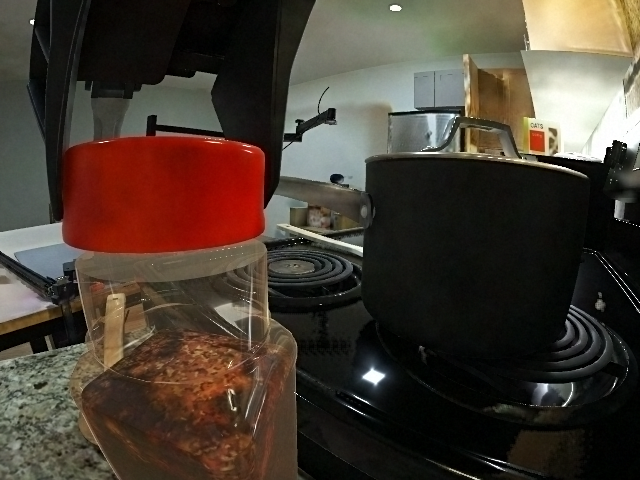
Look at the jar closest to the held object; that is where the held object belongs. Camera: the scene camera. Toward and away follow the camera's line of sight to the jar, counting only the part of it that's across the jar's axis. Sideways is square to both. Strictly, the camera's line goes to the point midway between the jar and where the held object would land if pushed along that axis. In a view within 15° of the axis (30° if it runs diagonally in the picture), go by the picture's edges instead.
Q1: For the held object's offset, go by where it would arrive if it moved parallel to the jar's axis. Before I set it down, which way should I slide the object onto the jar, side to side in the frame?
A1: Right
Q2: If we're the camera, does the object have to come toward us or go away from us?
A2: toward us
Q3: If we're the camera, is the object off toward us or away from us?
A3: away from us
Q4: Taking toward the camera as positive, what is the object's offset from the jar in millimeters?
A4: -6.5 mm
